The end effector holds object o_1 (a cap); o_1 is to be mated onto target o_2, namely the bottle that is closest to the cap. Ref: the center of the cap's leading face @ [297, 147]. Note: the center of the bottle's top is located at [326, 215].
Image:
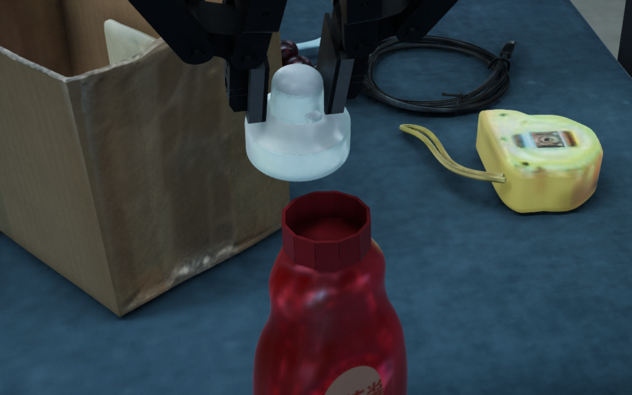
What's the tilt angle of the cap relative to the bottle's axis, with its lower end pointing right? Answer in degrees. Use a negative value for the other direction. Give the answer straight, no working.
-1
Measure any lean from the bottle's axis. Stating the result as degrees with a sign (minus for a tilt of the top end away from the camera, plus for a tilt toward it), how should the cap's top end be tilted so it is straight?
-8°
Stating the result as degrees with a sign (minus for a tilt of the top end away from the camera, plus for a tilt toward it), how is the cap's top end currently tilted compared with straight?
+8°
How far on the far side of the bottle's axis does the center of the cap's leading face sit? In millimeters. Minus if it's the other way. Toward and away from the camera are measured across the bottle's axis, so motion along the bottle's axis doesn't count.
22.5
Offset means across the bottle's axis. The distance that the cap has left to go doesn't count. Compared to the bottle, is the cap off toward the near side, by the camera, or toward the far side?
Toward the far side, 22.5 mm.
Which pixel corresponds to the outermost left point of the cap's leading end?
[245, 148]
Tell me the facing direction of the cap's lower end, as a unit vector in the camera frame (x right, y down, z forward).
[0.00, 0.73, 0.69]
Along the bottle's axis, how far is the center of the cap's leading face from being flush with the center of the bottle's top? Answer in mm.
18.2 mm
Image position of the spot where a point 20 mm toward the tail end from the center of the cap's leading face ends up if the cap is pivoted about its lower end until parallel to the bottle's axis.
[296, 104]
